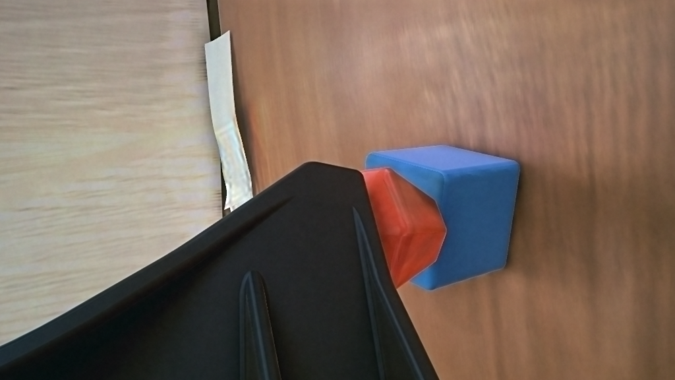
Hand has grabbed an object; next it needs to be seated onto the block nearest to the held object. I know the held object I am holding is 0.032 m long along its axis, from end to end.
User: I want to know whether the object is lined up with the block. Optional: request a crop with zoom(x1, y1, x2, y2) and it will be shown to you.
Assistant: zoom(315, 20, 675, 380)
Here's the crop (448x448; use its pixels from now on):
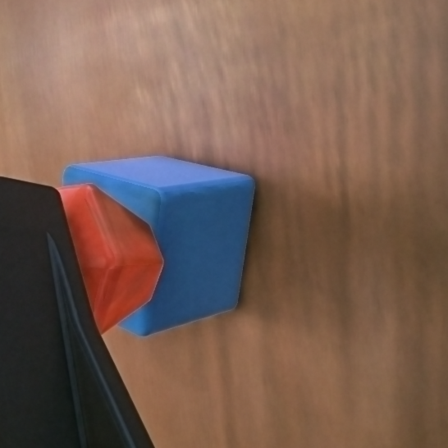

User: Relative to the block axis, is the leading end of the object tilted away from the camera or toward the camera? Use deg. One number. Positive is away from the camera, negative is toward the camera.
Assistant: -7

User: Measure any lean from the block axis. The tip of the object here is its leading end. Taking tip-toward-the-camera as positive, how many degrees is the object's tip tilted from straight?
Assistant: 7 degrees

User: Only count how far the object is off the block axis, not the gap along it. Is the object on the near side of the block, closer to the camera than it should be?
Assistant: Yes

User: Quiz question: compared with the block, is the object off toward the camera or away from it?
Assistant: Toward it

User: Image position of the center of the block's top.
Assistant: (100, 248)

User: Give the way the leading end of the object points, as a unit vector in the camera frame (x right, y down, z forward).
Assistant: [0.87, 0.04, 0.49]

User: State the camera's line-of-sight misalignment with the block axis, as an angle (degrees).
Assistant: 48°

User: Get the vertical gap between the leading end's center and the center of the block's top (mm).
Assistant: 9 mm

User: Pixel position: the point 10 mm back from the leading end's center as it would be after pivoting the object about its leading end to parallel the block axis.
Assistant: (96, 271)

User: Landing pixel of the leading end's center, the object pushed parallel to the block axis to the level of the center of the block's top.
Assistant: (169, 255)
